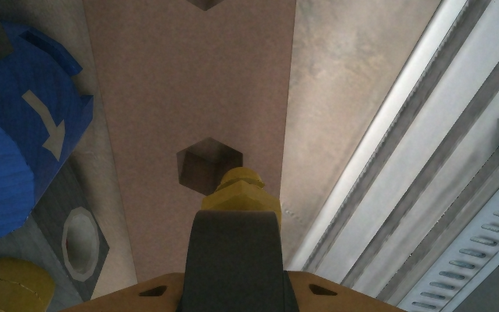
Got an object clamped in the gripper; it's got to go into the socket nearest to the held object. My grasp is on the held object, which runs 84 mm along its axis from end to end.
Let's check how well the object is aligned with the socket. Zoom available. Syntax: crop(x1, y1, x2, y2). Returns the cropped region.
crop(120, 32, 400, 312)
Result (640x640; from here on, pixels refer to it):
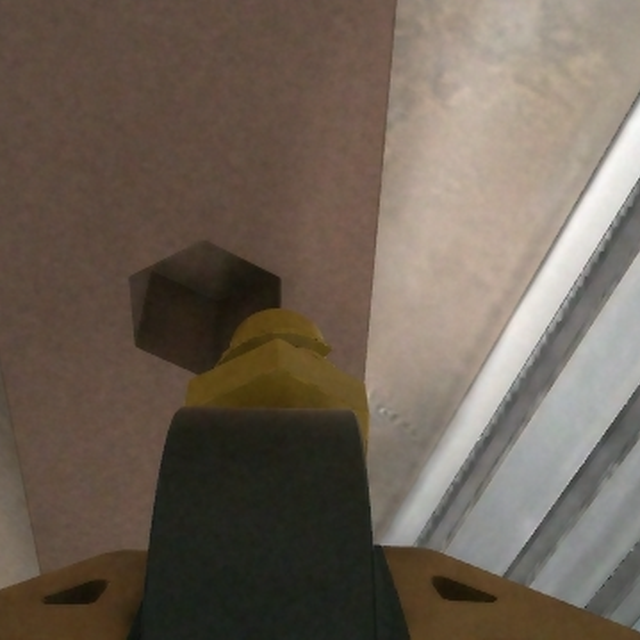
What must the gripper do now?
Tilt the object's tail end 6 degrees away from the camera, pivoting on its leading end. Shift the object 1.20 cm left and 0.30 cm away from the camera. Then slide it straight in.
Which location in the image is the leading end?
(277, 344)
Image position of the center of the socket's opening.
(206, 313)
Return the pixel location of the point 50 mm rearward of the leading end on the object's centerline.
(273, 575)
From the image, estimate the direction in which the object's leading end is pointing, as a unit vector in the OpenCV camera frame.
[-0.01, -0.45, 0.89]
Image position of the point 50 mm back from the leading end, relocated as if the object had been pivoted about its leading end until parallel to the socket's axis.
(279, 610)
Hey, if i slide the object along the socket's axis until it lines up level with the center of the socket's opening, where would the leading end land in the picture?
(277, 302)
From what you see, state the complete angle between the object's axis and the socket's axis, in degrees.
6 degrees
